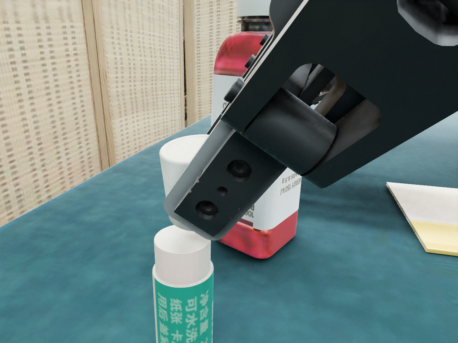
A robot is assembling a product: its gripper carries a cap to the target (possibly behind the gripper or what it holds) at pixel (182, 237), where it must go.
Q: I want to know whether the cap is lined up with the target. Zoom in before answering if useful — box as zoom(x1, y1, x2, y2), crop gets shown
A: zoom(80, 100, 300, 320)
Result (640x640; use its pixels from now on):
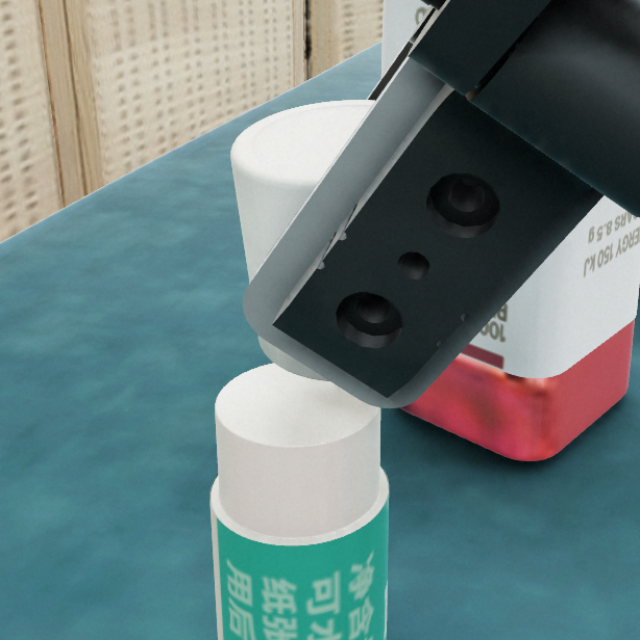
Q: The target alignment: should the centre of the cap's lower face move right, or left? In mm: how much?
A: Left, 7.8 mm
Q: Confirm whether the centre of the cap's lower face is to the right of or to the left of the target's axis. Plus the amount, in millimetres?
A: Right, 7.8 mm
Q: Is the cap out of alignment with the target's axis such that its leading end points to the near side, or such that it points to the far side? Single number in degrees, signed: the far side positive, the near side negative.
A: 6
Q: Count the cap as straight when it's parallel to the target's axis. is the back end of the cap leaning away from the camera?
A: no
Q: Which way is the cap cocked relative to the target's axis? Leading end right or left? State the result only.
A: Right
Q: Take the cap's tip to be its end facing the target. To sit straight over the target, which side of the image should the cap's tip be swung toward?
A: Left
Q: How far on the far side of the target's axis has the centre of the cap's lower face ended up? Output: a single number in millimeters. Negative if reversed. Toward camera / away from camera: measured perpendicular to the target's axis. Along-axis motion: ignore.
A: -2.7
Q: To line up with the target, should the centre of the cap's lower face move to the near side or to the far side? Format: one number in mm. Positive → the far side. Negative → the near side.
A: 2.7
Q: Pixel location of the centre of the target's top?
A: [298, 398]
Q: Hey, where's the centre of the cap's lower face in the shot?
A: [357, 323]
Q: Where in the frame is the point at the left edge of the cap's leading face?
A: [258, 333]
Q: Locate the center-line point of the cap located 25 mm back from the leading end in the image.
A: [339, 143]
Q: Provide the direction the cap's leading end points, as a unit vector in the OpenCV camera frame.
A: [0.05, 0.89, 0.45]
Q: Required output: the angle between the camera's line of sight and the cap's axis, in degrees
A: 57°
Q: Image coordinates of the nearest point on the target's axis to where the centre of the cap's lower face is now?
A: [296, 315]
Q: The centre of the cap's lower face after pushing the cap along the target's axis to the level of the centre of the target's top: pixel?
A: [357, 407]
